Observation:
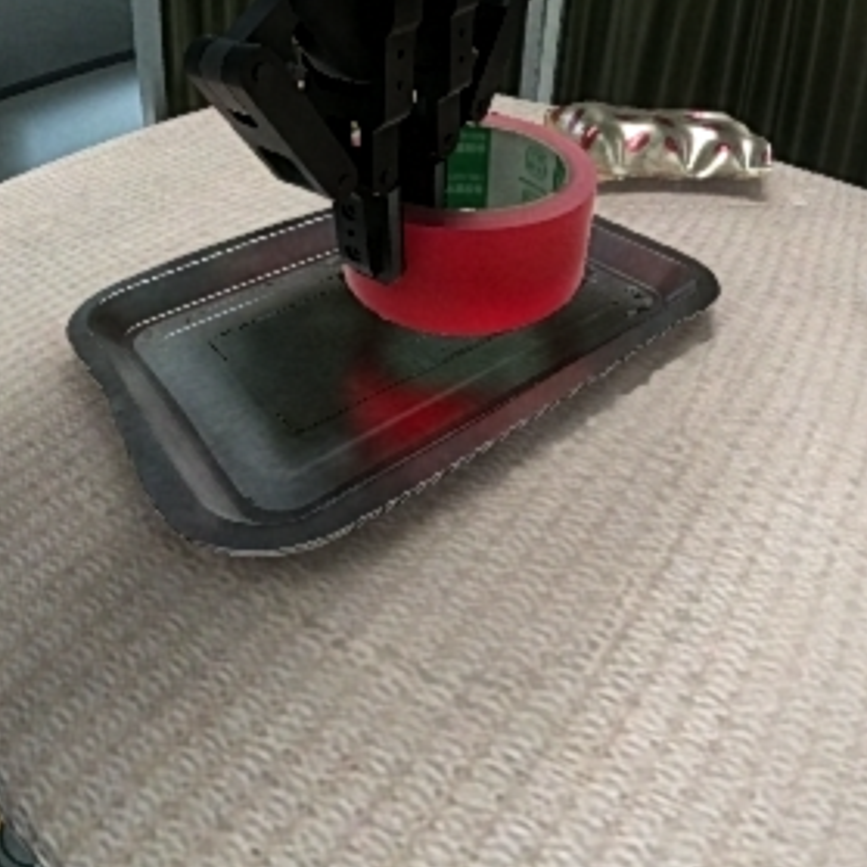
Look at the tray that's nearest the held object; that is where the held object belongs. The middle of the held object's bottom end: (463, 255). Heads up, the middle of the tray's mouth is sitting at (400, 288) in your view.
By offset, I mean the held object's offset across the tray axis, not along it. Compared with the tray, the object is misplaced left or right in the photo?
Right
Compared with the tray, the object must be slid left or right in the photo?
Left
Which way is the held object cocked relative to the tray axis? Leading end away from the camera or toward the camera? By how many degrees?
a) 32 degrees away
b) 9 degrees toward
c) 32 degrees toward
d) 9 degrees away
d
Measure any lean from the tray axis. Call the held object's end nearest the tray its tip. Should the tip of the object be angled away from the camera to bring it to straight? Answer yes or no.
no
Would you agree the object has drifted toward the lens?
No
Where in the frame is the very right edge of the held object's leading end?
(582, 255)
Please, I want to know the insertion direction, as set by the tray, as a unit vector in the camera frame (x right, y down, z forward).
[-0.10, 0.82, 0.57]
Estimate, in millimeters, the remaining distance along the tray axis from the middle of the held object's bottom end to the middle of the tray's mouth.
11 mm
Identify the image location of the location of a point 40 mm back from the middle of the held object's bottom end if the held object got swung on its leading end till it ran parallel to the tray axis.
(467, 164)
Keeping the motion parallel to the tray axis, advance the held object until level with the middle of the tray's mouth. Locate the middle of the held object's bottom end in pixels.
(463, 277)
